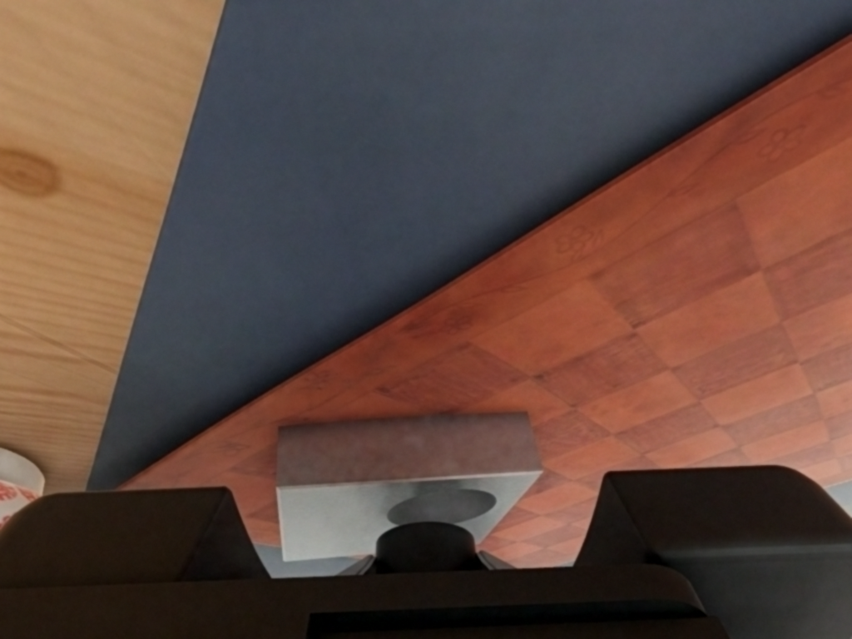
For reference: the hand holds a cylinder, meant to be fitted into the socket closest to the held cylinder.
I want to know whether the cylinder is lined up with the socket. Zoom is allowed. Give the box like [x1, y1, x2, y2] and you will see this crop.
[280, 320, 590, 630]
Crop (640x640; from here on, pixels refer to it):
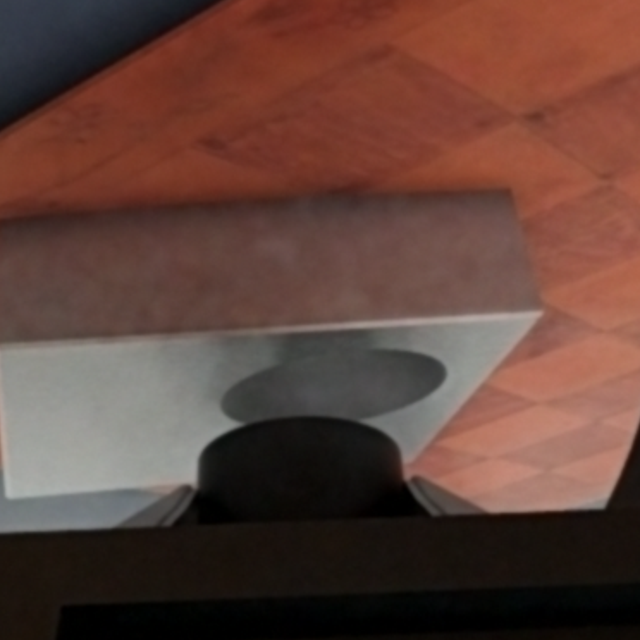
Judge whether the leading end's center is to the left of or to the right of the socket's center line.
Left
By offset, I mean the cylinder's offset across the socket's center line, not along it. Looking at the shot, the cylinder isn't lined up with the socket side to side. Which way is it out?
Left
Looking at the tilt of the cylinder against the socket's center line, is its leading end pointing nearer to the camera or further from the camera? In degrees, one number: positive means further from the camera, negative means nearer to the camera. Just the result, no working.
9
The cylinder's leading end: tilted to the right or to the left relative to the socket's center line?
Right
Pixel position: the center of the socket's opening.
[334, 391]
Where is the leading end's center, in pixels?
[299, 460]
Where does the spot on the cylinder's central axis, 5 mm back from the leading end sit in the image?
[301, 496]
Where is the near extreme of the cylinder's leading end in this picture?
[293, 414]
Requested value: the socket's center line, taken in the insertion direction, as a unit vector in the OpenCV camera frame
[-0.13, -0.79, 0.60]
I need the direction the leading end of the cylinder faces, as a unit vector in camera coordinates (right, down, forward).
[-0.04, -0.70, 0.71]
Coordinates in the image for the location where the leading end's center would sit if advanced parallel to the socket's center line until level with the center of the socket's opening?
[291, 398]
